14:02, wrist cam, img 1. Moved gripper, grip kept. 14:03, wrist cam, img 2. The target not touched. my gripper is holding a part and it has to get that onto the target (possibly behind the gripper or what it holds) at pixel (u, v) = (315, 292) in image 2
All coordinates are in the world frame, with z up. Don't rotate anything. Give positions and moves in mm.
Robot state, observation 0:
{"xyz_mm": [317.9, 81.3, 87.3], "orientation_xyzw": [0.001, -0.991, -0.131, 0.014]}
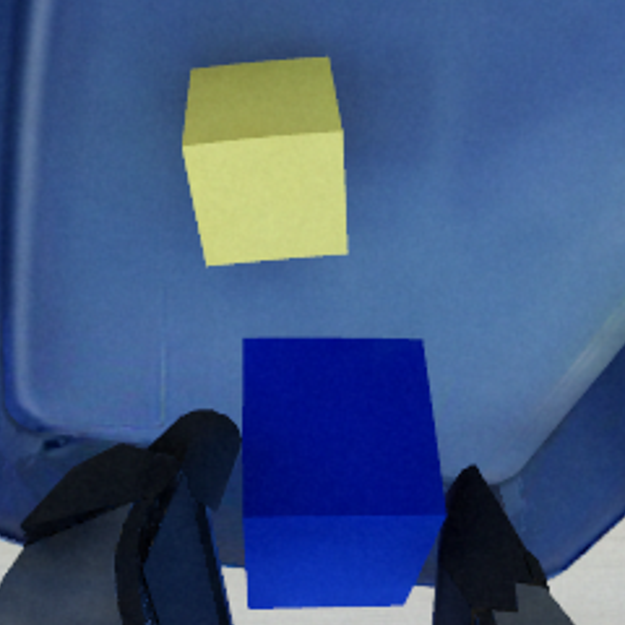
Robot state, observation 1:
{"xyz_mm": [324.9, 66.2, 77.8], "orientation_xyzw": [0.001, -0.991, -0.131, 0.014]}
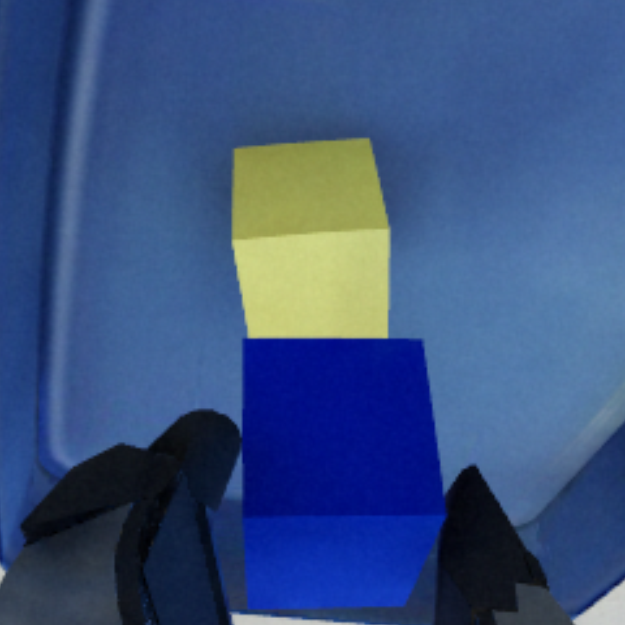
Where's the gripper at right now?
[324.9, 66.2, 77.8]
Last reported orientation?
[0.001, -0.991, -0.131, 0.014]
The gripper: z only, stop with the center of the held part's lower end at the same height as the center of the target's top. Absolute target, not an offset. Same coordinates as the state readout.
[324.9, 66.2, 51.5]
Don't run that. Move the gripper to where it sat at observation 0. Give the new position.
[317.9, 81.3, 87.3]
